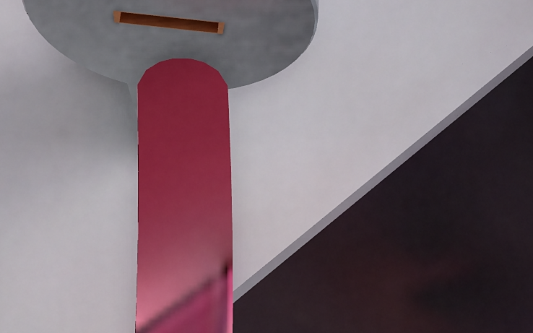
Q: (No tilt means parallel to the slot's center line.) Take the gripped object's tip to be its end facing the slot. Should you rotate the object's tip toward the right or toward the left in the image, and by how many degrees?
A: Toward the right, 4°
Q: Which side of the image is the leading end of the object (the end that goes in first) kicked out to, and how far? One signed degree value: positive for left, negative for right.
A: 4°
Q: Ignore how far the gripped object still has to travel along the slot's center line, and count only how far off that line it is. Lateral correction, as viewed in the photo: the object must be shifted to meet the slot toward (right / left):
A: Left
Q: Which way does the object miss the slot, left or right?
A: right
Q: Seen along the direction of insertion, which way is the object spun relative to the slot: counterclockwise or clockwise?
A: It's spun clockwise.
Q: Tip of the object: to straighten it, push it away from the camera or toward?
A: Away
